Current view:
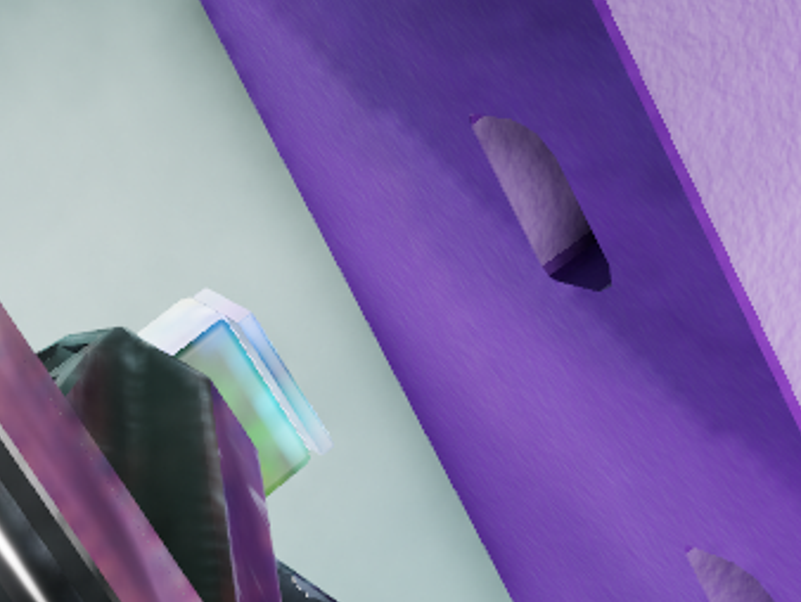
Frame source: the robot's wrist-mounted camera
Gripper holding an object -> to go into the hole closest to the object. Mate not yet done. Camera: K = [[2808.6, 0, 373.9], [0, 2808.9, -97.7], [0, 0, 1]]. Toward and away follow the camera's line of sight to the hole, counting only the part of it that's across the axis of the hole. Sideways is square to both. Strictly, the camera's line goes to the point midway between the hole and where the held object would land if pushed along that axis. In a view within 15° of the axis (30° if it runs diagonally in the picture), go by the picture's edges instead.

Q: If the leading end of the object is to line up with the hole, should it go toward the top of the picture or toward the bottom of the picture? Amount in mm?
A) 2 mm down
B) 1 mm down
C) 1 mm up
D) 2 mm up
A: A
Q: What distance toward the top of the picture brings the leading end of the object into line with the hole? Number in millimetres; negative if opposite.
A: -2
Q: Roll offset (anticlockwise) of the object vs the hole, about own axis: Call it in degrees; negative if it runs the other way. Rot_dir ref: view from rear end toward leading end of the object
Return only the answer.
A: -3
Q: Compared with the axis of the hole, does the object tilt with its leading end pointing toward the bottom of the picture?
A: No
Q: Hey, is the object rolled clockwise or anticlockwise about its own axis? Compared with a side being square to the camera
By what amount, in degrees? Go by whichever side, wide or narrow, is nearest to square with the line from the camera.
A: 25° clockwise
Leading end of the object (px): [270, 365]
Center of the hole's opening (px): [544, 204]
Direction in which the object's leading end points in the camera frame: [0.76, -0.56, 0.32]
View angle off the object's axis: 79°
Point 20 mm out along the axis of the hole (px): [325, 361]
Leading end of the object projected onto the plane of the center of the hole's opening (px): [531, 179]
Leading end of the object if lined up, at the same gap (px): [284, 390]
